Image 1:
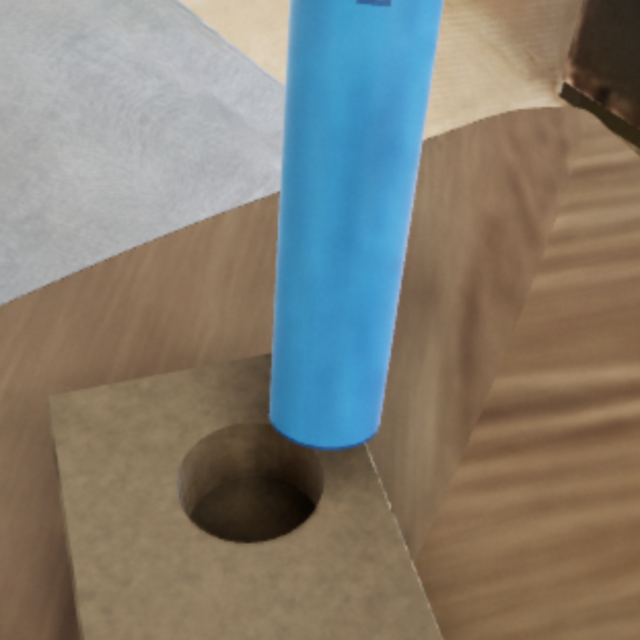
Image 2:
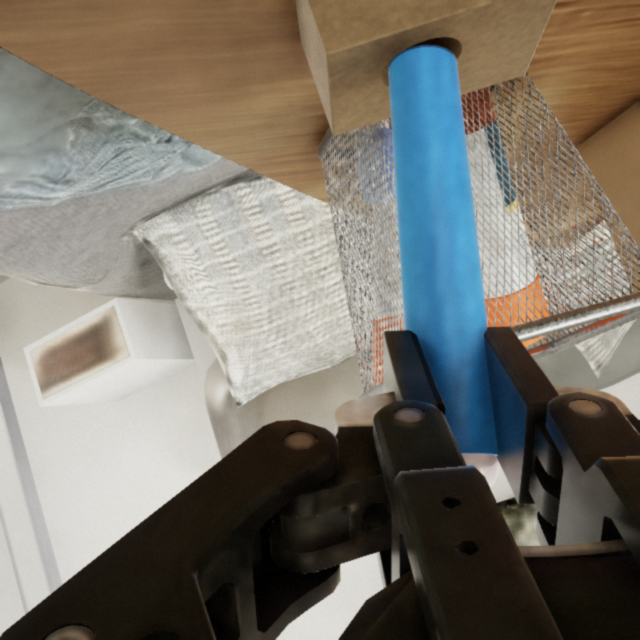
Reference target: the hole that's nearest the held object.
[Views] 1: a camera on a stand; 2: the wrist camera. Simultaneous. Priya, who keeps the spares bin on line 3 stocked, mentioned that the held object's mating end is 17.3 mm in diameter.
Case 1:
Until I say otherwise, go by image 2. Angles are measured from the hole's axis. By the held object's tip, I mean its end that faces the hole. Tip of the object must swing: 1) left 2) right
1
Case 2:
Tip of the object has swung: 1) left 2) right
2
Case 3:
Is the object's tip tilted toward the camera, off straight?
No.
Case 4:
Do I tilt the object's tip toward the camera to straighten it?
Yes.
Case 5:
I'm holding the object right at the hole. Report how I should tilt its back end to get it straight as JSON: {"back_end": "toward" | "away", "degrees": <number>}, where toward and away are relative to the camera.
{"back_end": "away", "degrees": 12.0}
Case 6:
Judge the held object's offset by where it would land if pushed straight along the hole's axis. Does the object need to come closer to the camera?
No.
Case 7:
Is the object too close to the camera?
Yes.
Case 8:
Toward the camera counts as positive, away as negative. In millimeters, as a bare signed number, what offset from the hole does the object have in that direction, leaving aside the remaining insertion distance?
13.2
